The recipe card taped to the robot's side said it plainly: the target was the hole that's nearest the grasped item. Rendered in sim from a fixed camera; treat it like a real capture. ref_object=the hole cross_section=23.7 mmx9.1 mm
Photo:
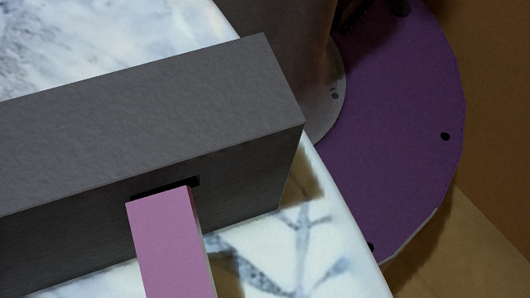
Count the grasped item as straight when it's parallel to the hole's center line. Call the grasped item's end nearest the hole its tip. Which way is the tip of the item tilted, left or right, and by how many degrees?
Right, 6 degrees
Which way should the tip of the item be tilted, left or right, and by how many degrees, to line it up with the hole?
Left, 6 degrees
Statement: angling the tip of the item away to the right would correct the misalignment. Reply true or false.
false
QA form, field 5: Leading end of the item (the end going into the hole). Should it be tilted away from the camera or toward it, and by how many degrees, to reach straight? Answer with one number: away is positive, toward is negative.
12°
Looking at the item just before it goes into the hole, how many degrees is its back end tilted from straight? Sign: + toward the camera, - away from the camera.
-12°
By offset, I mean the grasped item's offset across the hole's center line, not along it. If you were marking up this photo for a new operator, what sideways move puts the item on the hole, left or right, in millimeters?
Right, 2.7 mm
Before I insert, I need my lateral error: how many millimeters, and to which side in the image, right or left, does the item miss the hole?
2.7 mm, left
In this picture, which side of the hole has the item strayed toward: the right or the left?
It has strayed toward the left.
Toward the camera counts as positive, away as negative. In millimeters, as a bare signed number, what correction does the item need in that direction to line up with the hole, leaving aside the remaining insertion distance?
-14.6
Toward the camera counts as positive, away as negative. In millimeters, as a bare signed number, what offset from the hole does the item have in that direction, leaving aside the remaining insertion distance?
14.6
